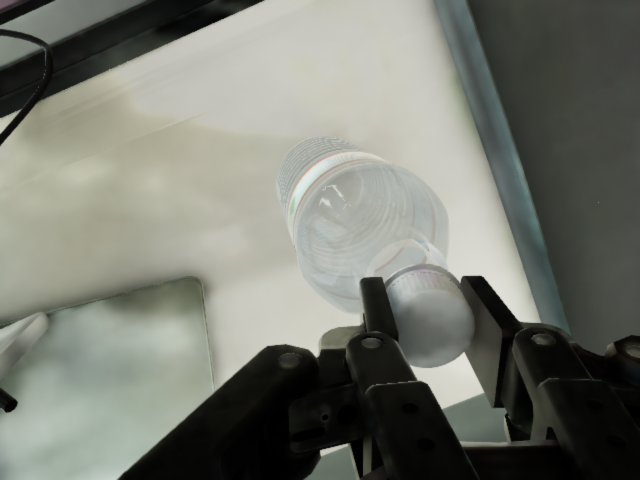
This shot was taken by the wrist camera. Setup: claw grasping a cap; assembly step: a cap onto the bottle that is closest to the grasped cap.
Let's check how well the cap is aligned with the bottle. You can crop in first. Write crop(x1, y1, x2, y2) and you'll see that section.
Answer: crop(340, 220, 510, 390)
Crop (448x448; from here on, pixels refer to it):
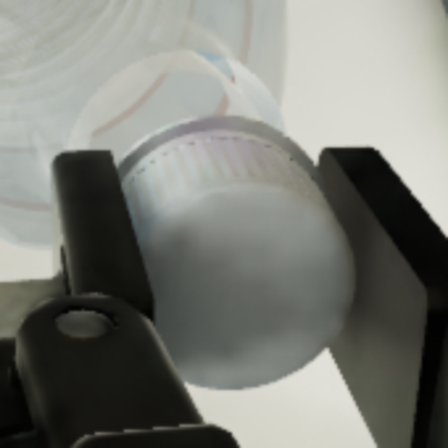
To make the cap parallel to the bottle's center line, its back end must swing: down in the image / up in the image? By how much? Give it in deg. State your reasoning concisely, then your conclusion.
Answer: Leading end at x=210, y=222
10 mm back along its center line: x=226, y=263
If it were straight, that would be at x=238, y=256
The difference has a component of 6.5 px down in the image
At about 8.49 px/mm, that's 6.5 / 8.49 = 0.8 mm
Its back end leans asin(0.8 / 10) = 5° that way, so its leading end points up in the image
Answer: Up, 5°
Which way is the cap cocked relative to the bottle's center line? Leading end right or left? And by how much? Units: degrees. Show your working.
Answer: Leading end at x=210, y=222
10 mm back along its center line: x=226, y=263
If it were straight, that would be at x=238, y=256
The difference has a component of 11.0 px left
At about 8.83 px/mm, that's 11.0 / 8.83 = 1.2 mm
Its back end leans asin(1.2 / 10) = 7° that way, so its leading end points right
Answer: Right, 7°
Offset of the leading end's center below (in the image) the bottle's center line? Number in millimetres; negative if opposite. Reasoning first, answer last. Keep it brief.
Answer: Leading end at x=210, y=222, bottle at x=177, y=161
Gap along the axis ≈ 3.6 mm
Pushed straight on, it lands at x=200, y=210
Its miss has a component of 50.9 px down in the image
Scale that way ≈ 8.01 px/mm
Offset = 50.9 / 8.01 = 6.4 mm
Answer: 6.4
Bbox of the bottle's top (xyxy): [85, 71, 268, 248]
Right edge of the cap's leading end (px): x=327, y=222
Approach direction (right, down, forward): [-0.14, -0.26, 0.96]
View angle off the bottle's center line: 26°
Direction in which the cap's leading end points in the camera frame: [-0.01, -0.34, 0.94]
